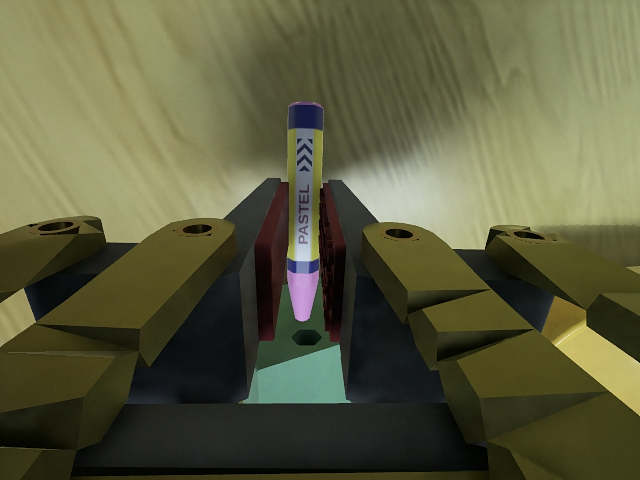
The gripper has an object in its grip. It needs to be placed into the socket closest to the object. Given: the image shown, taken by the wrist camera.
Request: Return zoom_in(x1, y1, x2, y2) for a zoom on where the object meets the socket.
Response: zoom_in(170, 190, 400, 420)
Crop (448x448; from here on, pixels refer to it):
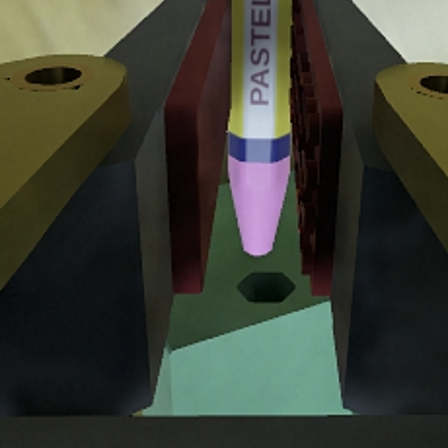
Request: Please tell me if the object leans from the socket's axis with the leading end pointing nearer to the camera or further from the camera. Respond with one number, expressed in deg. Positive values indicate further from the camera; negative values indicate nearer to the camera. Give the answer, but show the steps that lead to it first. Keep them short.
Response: If it were straight, the object would be seen about 60° from end-on
It's seen about 64° from end-on
Its back end leans 64 - 60 = 4° further from the camera, so its leading end points nearer to the camera
So: -4
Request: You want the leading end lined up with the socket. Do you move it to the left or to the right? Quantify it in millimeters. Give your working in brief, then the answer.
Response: Leading end at [257, 251], socket at [266, 286]
Gap along the axis ≈ 12.4 mm
Pushed straight in, it lands at [257, 307]
Its miss has a component of 8.6 px to the left
Scale that way ≈ 4.93 px/mm
Offset = 8.6 / 4.93 = 1.7 mm
So: 1.7 mm right
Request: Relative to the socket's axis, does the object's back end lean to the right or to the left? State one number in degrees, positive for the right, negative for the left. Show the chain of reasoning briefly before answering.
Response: Leading end at [257, 251]
30 mm back along its center line: [260, 98]
If it were straight, that would be at [257, 101]
The difference has a component of 2.4 px to the right
At about 5.56 px/mm, that's 2.4 / 5.56 = 0.4 mm
Its back end leans asin(0.4 / 30) = 1° that way, so its leading end points to the left
So: 1
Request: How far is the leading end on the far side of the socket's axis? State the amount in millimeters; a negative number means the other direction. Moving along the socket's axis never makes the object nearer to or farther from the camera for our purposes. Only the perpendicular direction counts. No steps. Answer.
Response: -7.0
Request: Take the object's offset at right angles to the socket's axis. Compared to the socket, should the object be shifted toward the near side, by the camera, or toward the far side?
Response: Toward the far side, 7.0 mm.
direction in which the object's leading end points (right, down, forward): [-0.03, 0.98, 0.21]
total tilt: 4 degrees
